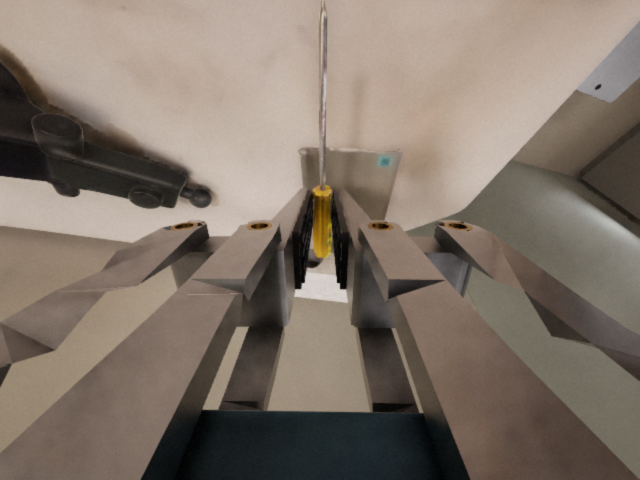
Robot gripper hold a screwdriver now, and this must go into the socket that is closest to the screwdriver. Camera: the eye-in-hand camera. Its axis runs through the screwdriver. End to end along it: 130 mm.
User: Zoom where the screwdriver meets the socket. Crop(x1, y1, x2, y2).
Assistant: crop(260, 190, 360, 290)
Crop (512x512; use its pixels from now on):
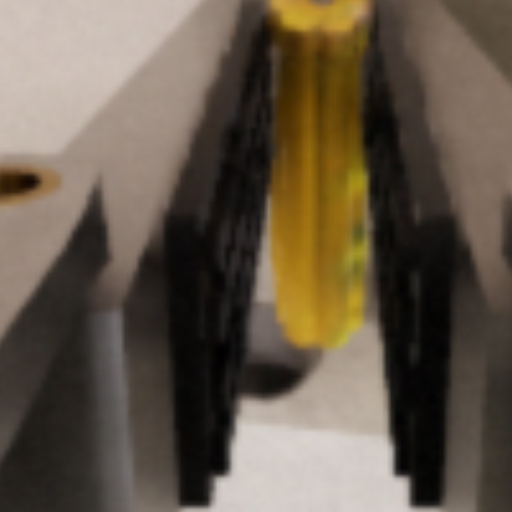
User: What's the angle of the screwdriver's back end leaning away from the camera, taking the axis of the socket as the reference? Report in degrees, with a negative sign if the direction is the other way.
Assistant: -1
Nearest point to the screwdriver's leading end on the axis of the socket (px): (256, 331)
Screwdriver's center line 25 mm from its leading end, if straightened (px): (320, 202)
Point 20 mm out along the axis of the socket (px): (251, 256)
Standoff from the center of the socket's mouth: 3.8 mm
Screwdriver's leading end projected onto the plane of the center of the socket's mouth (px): (320, 339)
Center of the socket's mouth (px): (257, 347)
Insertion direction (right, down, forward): [0.01, 0.68, 0.74]
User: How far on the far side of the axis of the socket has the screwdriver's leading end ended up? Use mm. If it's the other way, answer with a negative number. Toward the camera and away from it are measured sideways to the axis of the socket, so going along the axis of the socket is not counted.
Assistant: 1.1
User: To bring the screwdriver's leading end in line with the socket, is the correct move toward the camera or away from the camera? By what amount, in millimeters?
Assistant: 1.1 mm toward
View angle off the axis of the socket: 38 deg
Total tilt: 1 deg
